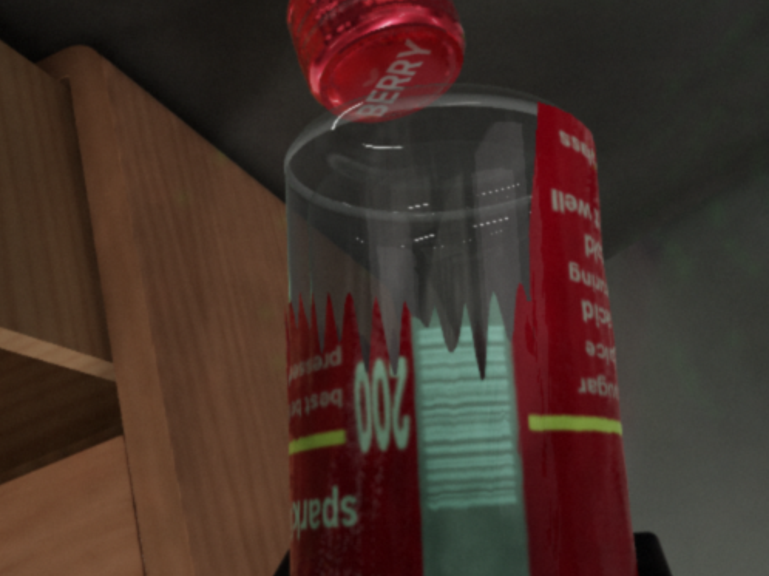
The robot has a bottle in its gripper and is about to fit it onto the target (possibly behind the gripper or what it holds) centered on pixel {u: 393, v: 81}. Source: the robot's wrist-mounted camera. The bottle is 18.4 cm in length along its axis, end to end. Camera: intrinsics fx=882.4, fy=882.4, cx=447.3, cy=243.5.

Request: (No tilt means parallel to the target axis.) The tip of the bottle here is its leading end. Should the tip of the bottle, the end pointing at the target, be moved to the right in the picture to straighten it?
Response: No

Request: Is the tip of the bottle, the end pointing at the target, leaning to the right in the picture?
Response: Yes

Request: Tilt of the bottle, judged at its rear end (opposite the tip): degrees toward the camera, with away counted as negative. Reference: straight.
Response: -5°

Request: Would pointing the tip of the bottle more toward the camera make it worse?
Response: Yes

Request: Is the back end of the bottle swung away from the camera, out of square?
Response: Yes

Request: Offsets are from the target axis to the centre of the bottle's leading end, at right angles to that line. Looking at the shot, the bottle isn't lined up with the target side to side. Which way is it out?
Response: Right

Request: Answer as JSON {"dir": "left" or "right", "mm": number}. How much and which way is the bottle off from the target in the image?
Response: {"dir": "right", "mm": 4}

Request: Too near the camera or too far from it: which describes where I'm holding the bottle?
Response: Too far from it.

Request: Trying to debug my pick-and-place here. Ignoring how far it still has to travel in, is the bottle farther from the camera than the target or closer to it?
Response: Farther

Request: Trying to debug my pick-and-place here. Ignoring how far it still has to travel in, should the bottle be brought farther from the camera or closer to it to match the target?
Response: Closer
